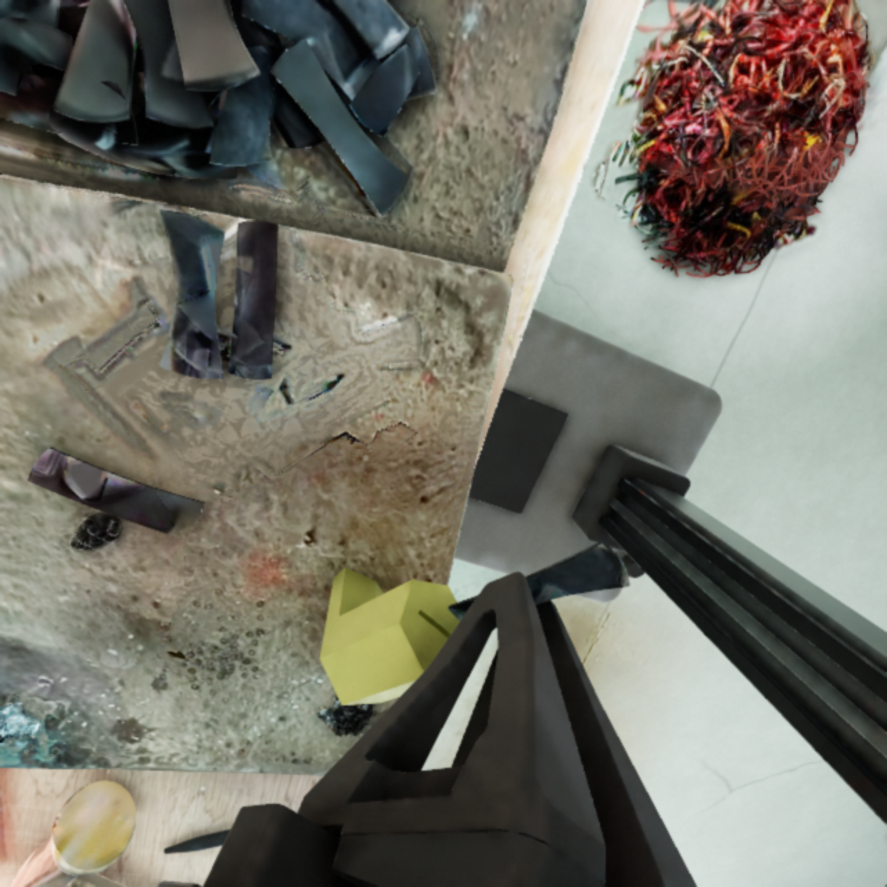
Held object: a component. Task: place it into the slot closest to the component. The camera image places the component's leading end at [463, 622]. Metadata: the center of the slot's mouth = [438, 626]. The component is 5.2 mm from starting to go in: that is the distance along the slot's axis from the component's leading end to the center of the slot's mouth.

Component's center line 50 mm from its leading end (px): [585, 574]
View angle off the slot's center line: 48 degrees
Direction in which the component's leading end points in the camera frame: [-0.70, 0.48, 0.52]
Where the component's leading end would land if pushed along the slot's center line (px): [452, 626]

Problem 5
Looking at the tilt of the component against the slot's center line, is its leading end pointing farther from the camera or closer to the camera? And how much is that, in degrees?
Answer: 0 degrees

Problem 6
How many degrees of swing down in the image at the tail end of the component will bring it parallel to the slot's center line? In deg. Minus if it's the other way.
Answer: 0

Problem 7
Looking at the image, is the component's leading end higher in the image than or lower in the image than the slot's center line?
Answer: Lower

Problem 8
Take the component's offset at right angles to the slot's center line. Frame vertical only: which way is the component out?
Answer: Toward the bottom

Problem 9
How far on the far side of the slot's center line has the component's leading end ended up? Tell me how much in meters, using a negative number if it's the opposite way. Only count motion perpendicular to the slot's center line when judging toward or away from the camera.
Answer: 0.0072

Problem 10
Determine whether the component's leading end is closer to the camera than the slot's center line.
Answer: No
